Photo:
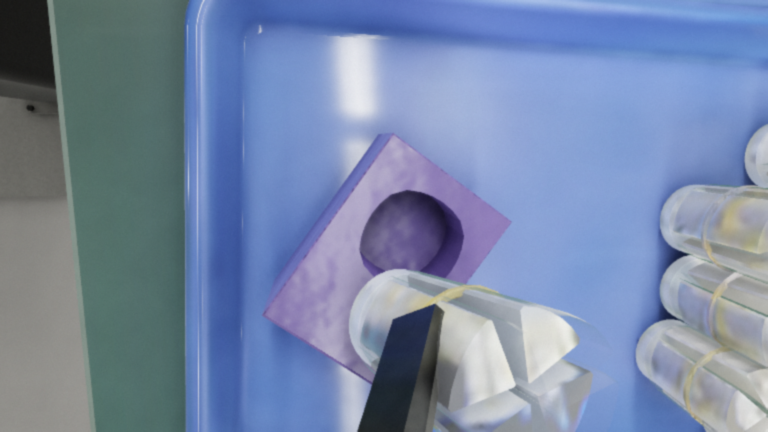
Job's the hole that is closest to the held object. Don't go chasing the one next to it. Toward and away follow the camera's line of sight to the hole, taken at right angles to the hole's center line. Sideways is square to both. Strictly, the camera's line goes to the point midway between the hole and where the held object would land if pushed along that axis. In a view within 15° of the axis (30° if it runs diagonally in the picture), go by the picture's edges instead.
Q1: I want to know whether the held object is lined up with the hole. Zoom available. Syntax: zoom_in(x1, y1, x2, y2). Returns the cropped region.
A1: zoom_in(220, 62, 590, 432)
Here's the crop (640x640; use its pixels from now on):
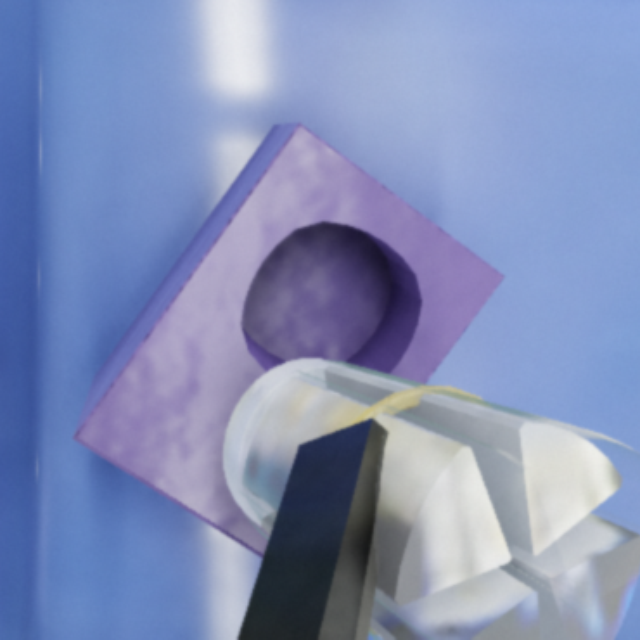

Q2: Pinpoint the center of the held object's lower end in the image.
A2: (300, 443)

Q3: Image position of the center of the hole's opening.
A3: (332, 312)

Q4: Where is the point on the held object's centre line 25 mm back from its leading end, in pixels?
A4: (364, 478)

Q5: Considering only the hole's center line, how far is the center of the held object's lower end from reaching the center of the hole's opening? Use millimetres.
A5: 21.8 mm

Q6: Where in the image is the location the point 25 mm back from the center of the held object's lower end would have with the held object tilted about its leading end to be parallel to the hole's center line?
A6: (319, 491)

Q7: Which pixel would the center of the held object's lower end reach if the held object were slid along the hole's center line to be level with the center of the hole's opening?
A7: (288, 410)

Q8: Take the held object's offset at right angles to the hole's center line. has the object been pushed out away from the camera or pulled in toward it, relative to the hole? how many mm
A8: pushed out away from the camera, 15.2 mm

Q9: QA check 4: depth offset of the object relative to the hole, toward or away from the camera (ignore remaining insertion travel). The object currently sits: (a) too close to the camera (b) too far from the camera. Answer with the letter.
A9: b

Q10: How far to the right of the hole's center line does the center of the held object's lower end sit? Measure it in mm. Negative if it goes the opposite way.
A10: -20.2

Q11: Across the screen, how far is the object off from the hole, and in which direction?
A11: 20.2 mm to the left

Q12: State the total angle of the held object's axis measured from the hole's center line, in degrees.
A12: 20°
